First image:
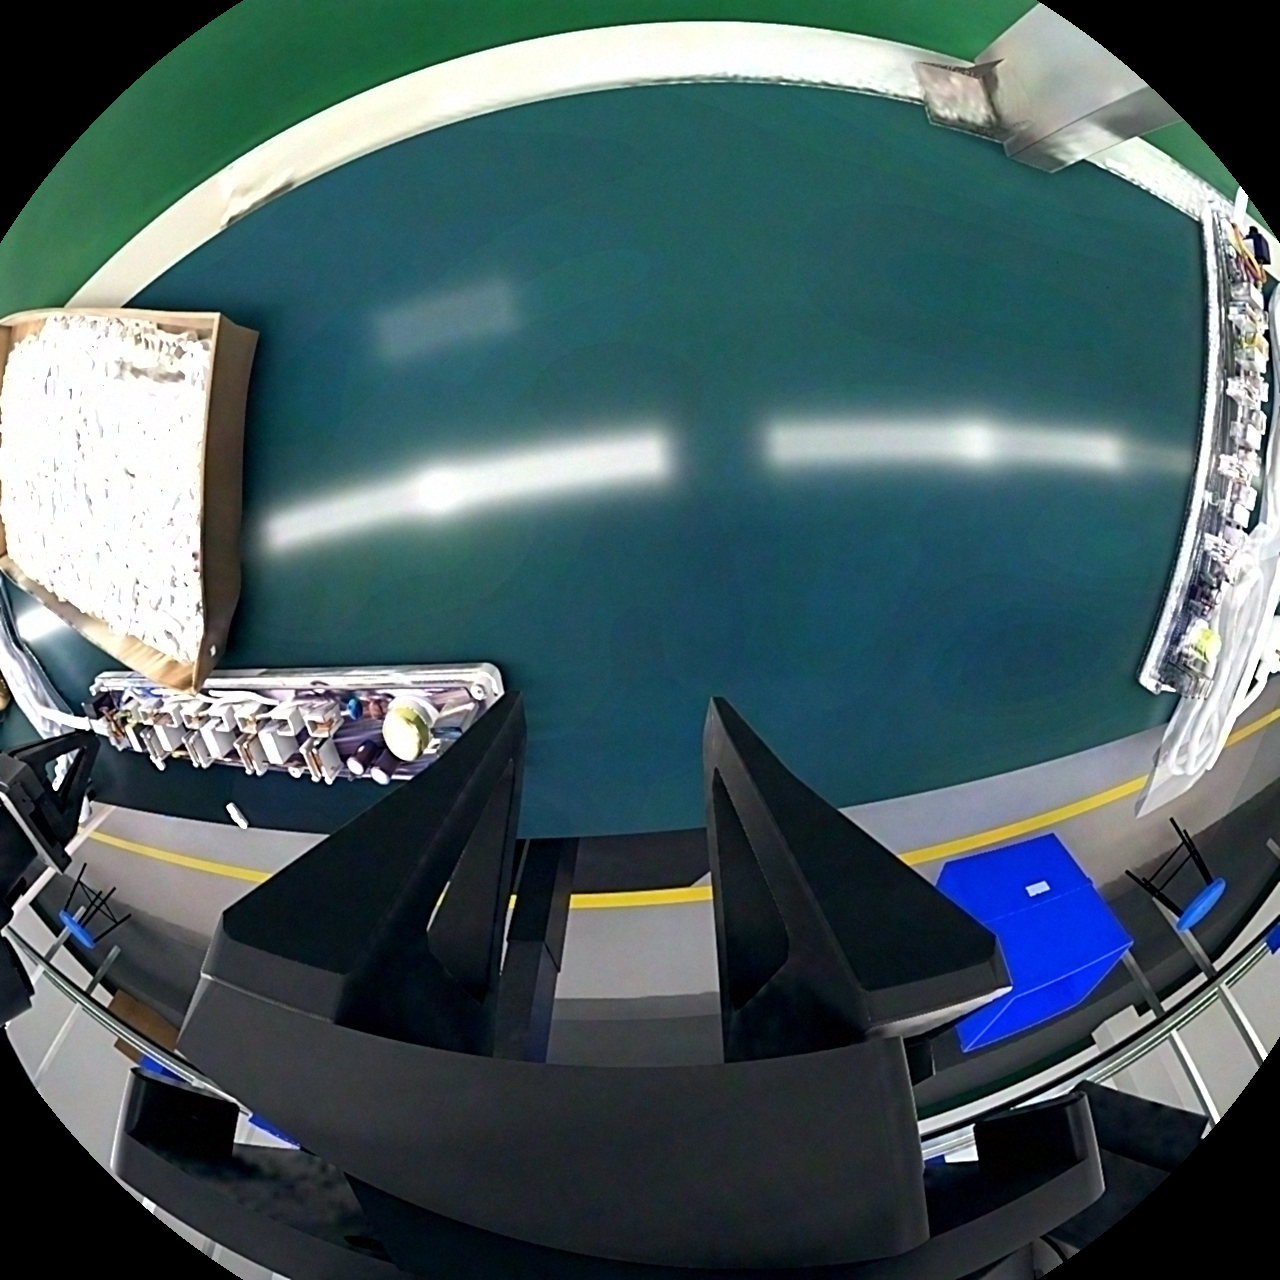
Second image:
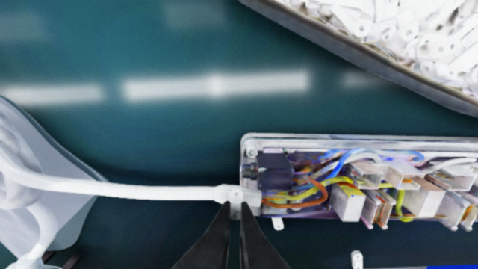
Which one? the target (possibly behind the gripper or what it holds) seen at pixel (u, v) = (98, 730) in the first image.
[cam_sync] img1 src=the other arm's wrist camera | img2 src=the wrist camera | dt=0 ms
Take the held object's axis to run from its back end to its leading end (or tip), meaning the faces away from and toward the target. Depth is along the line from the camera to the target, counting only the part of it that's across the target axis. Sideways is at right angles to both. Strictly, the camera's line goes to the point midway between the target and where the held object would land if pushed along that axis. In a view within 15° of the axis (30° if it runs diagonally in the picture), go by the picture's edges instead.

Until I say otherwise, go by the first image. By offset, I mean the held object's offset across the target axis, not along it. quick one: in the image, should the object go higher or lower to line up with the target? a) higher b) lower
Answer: b
